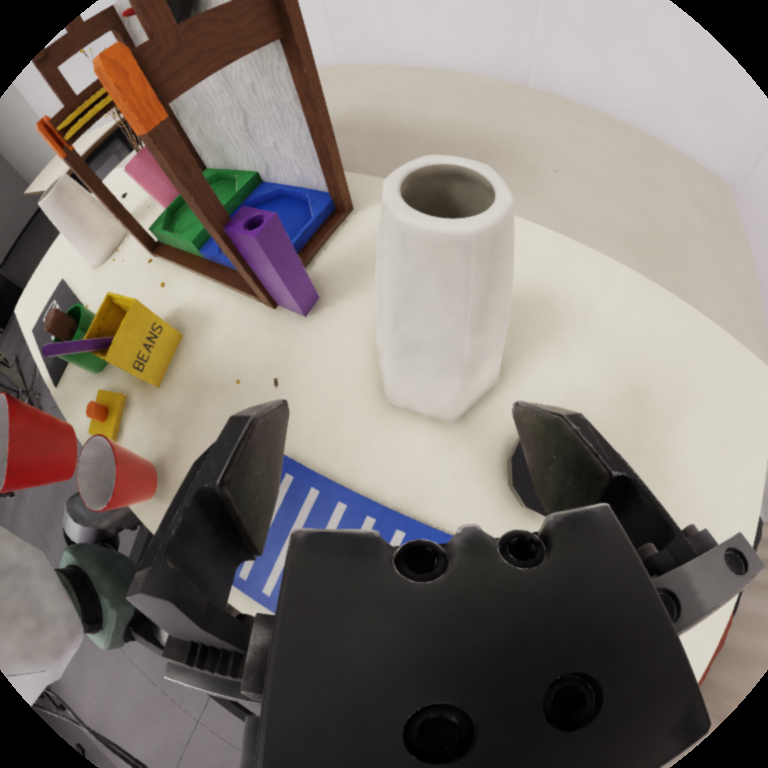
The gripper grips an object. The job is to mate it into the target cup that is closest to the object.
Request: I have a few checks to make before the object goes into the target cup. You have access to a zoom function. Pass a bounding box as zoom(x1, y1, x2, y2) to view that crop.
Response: zoom(0, 310, 210, 520)
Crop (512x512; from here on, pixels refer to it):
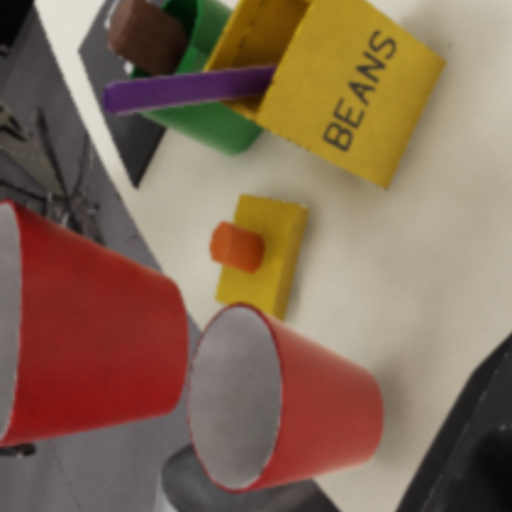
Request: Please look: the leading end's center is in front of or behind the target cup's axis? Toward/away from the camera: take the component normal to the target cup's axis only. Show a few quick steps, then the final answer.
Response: Leading end at (161, 345), target cup at (231, 396)
Gap along the axis ≈ 29.9 mm
Pushed straight in, it lands at (245, 364)
Its miss has a component of 10.8 px toward the viewer
Scale that way ≈ 1.84 px/mm
Offset = 10.8 / 1.84 = 5.9 mm
Answer: in front
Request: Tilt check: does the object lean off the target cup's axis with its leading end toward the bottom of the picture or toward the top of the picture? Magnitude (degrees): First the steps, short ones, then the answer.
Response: Leading end at (161, 345)
30 mm back along its center line: (63, 332)
If it were straight, that would be at (66, 320)
The difference has a component of 12.8 px toward the bottom of the picture
At about 4.34 px/mm, that's 12.8 / 4.34 = 2.9 mm
Its back end leans asin(2.9 / 30) = 6° that way, so its leading end points toward the top of the picture
Answer: 6° up
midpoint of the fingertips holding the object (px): (29, 336)
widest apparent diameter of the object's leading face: 141 px
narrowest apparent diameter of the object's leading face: 54 px
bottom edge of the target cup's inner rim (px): (226, 486)
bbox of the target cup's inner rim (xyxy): [189, 308, 280, 486]
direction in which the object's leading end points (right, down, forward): [0.16, 0.22, 0.96]
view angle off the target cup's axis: 56°
